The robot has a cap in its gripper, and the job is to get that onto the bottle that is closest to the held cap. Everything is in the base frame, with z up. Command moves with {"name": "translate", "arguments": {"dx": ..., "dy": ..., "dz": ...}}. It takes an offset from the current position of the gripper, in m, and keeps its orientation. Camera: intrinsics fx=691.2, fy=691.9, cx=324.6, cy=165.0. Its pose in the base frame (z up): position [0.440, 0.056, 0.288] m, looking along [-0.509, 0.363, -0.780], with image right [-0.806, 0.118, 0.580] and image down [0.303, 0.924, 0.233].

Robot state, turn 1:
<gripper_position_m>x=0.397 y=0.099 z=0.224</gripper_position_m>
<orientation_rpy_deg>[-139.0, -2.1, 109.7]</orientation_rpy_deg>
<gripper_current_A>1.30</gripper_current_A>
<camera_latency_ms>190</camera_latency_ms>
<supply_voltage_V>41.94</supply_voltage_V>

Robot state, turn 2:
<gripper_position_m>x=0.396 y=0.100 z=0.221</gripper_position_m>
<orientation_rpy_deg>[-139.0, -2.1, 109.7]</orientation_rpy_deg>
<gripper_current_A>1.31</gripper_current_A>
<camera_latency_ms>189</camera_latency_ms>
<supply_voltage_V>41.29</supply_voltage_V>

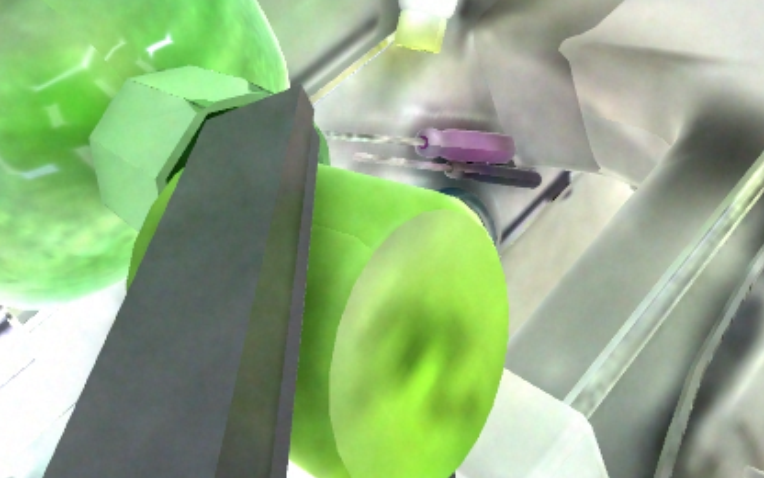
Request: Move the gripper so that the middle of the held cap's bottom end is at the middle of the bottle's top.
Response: {"name": "translate", "arguments": {"dx": -0.007, "dy": -0.008, "dz": -0.007}}
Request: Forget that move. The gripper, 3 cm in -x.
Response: {"name": "translate", "arguments": {"dx": -0.030, "dy": 0.000, "dz": 0.000}}
